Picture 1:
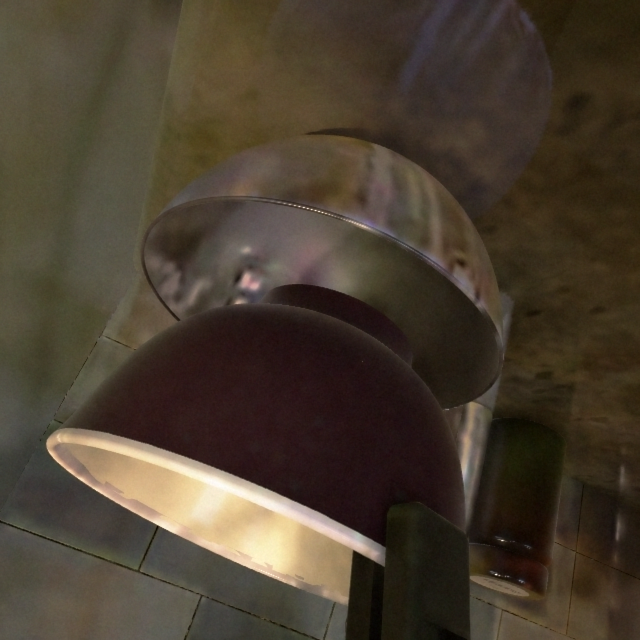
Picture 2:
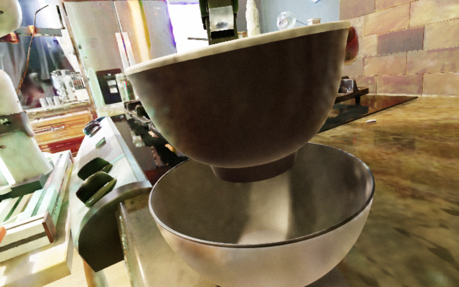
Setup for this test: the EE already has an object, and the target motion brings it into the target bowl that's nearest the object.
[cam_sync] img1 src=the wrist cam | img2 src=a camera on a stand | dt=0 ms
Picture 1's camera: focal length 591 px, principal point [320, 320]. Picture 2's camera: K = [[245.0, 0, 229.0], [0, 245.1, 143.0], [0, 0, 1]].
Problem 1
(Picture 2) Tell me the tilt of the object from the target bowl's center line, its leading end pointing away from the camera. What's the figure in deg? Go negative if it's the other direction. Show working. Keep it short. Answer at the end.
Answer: If it were straight, the object would be seen about 68° from end-on
It's seen about 66° from end-on
Its back end leans 68 - 66 = 2° towards the camera, so its leading end points away from the camera
=> 2
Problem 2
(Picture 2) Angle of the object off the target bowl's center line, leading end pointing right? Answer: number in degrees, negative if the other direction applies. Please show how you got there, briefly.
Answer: Leading end at [253, 162]
50 mm back along its center line: [239, 81]
If it were straight, that would be at [243, 80]
The difference has a component of 4.7 px left
At about 1.79 px/mm, that's 4.7 / 1.79 = 2.6 mm
Its back end leans asin(2.6 / 50) = 3° that way, so its leading end points right
=> 3
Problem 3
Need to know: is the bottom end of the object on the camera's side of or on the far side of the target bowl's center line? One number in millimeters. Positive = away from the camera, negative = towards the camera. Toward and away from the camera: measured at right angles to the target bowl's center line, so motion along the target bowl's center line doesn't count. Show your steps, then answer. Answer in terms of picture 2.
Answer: Picture 2: leading end at [253, 162], target bowl at [254, 173]
Picture 1: leading end at [334, 335], target bowl at [313, 328]
Let g be the gap along the axis, d the offset away from picture 2's camera, and s the offset to the right in picture 2
s ≈ 0.2 mm
In picture 2 it looks 6.8 mm out along the axis: 0.91 g + 0.42 d = 6.8
In picture 1 it looks -0.5 mm out along the axis: 0.89 g - 0.32 d + 0.31 s = -0.5
Solving: g = 2.9 mm, d = 9.9 mm
=> 9.9
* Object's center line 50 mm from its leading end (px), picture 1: [272, 481]
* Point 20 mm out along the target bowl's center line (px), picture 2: [250, 140]
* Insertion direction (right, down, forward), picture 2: [0.14, 0.94, 0.30]
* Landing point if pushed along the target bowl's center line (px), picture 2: [254, 166]
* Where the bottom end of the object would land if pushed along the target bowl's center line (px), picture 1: [337, 327]
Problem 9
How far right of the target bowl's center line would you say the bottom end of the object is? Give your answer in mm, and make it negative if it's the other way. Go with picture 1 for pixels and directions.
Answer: 7.2
